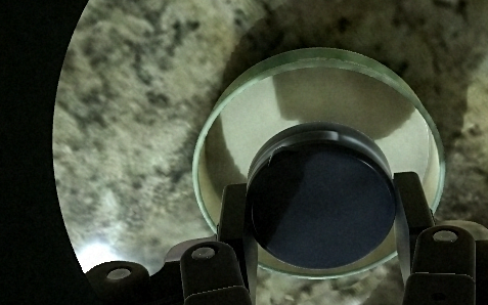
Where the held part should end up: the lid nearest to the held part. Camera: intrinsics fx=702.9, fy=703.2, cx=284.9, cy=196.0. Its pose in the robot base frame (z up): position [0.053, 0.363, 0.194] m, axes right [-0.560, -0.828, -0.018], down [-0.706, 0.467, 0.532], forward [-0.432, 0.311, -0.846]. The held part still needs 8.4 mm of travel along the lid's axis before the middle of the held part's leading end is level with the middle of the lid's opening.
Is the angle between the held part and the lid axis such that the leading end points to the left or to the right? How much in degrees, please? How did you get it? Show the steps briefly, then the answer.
Leading end at [319, 184]
10 mm back along its center line: [320, 205]
If it were straight, that would be at [320, 204]
The difference has a component of 0.2 px to the right
At about 3.75 px/mm, that's 0.2 / 3.75 = 0.1 mm
Its back end leans asin(0.1 / 10) = 1° that way, so its leading end points to the left
So: left, 1 degree
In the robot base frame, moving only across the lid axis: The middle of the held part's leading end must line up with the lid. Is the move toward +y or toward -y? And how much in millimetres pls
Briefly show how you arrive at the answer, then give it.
Move to the right ≈ -0.2 mm, along [-0.51, -0.86, 0.00]
Move away from the viewer ≈ 3.8 mm, along [-0.86, 0.51, 0.00]
y: -0.2 × -0.86 + 3.8 × 0.51 = 2.1 mm
So: +y, 2.1 mm
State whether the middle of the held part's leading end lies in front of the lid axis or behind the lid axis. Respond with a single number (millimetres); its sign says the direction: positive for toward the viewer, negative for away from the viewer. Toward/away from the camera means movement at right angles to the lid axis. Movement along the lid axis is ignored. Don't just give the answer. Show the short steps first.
Leading end at [319, 184], lid at [318, 181]
Gap along the axis ≈ 8.4 mm
Pushed straight in, it lands at [318, 169]
Its miss has a component of 11.3 px toward the viewer
Scale that way ≈ 2.97 px/mm
Offset = 11.3 / 2.97 = 3.8 mm
So: 3.8
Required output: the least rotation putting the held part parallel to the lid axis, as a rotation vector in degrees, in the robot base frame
[0, 1, 0]
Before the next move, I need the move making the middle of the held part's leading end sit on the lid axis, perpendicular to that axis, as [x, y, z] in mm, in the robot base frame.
[-3.2, 2.1, 0.0]
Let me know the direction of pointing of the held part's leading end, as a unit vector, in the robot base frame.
[0.02, -0.01, -1.00]
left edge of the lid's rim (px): [198, 186]
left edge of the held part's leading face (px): [247, 188]
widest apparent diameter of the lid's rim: 243 px
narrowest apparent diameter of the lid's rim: 207 px
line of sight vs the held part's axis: 32 degrees
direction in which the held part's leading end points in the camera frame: [0.01, -0.55, 0.83]
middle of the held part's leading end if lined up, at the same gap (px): [318, 196]
